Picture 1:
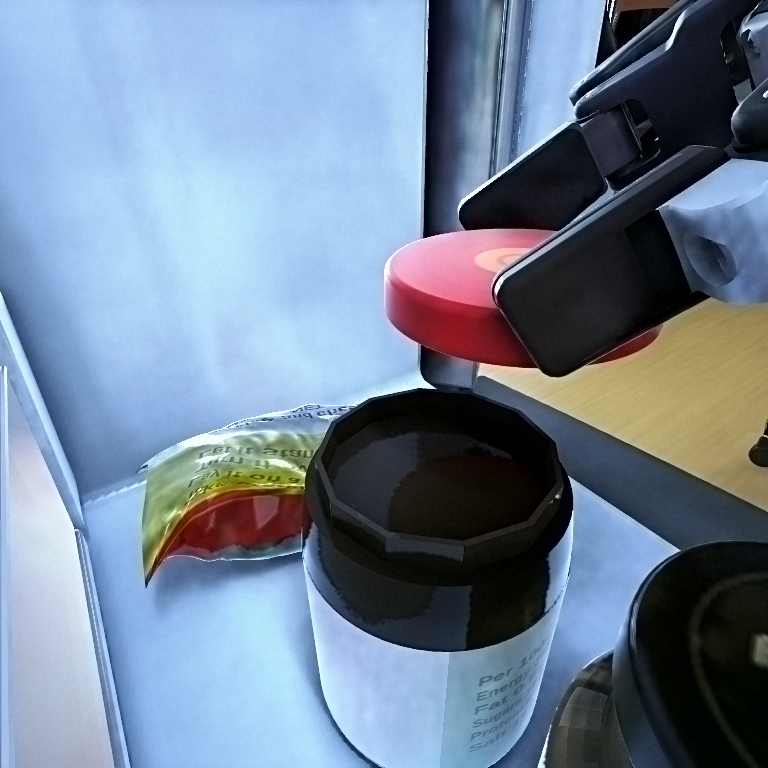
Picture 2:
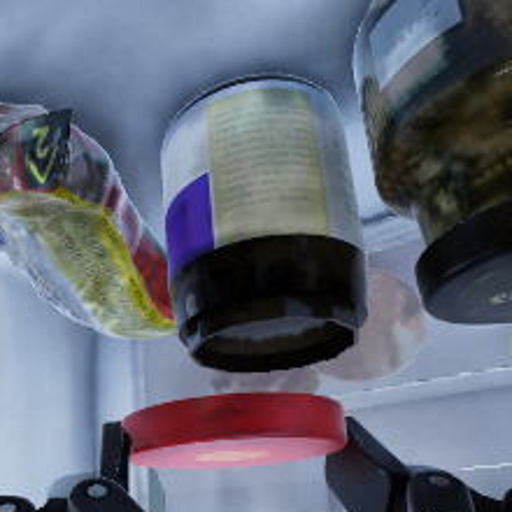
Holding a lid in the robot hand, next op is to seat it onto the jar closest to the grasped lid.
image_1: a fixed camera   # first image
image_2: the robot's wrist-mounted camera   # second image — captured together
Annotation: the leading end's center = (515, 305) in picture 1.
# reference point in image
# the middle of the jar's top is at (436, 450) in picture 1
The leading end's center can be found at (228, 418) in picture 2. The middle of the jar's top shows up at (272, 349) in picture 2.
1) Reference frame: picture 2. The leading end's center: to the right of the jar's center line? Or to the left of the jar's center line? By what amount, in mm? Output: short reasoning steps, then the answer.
Leading end at (228, 418), jar at (272, 349)
Gap along the axis ≈ 28.0 mm
Pushed straight on, it lands at (220, 329)
Its miss has a component of 49.4 px left
Scale that way ≈ 3.12 px/mm
Offset = 49.4 / 3.12 = 15.8 mm
=> left, 15.8 mm

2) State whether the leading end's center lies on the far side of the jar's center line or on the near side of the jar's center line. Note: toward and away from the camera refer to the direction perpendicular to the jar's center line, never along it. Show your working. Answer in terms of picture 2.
Picture 2: leading end at (228, 418), jar at (272, 349)
Picture 1: leading end at (515, 305), jar at (436, 450)
Let g be the gap along the axis, d the offset away from picture 2's camera, and s the offset to the right in picture 2
s ≈ -15.8 mm
In picture 2 it looks 18.7 mm out along the axis: 0.95 g + 0.32 d + 0.01 s = 18.7
In picture 1 it looks 17.4 mm across the axis (right is positive): -0.94 d + 0.34 s = 17.4
Solving: g = 28.0 mm, d = -24.2 mm
=> near side

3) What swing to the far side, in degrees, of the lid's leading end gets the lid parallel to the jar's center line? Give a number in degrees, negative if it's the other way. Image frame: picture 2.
1
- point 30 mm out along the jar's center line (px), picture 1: (442, 335)
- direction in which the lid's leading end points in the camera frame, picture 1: [0.03, 0.85, 0.52]
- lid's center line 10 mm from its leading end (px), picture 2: (231, 452)
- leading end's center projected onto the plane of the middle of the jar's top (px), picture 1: (503, 401)

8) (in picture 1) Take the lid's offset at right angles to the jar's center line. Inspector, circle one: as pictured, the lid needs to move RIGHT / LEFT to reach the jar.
Left

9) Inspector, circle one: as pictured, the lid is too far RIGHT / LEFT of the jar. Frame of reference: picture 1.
Right
